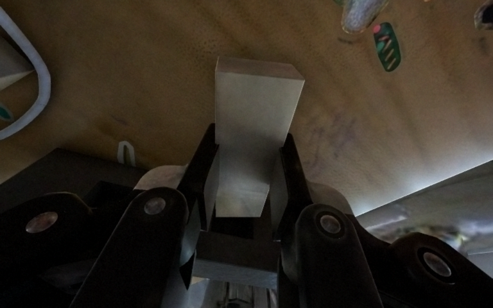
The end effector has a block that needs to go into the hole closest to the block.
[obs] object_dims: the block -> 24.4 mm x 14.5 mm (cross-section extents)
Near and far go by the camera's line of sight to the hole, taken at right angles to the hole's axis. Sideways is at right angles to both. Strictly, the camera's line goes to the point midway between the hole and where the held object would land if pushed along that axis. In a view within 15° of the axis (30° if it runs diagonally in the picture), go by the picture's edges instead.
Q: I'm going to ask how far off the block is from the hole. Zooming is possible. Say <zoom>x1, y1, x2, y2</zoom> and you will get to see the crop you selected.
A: <zoom>120, 20, 350, 250</zoom>
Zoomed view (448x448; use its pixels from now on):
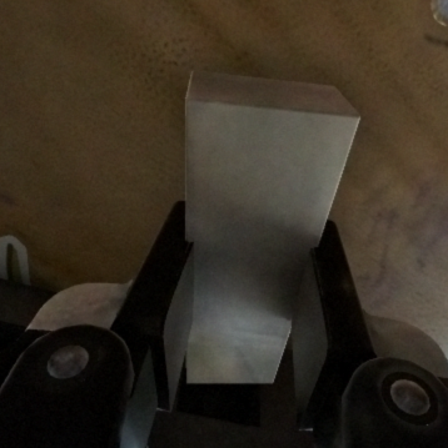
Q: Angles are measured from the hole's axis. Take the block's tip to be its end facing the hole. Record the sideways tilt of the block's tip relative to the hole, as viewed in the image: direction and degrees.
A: Right, 9.7°
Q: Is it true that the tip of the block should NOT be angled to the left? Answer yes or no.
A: no
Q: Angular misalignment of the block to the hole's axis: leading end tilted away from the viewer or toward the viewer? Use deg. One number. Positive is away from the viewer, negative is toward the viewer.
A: 7.5
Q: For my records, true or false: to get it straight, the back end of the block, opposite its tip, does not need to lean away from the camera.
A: False
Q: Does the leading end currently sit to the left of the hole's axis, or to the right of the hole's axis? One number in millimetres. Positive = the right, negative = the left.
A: -2.4
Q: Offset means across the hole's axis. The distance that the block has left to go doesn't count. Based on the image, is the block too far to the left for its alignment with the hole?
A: Yes
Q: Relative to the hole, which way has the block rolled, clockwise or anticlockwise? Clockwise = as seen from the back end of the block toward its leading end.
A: anticlockwise
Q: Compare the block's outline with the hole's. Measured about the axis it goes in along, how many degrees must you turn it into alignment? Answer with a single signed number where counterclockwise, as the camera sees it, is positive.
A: -6.6 degrees
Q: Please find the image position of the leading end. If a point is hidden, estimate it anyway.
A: (229, 361)
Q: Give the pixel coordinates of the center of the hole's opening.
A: (221, 393)
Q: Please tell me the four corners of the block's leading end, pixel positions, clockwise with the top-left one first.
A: (189, 339), (267, 341), (273, 384), (186, 384)
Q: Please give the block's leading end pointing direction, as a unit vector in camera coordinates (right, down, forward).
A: [-0.11, 0.74, 0.66]
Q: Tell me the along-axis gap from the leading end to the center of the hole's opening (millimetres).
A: 17.7
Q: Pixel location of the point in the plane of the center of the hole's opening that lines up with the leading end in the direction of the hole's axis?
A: (214, 392)
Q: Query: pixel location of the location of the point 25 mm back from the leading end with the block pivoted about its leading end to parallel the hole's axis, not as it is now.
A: (258, 304)
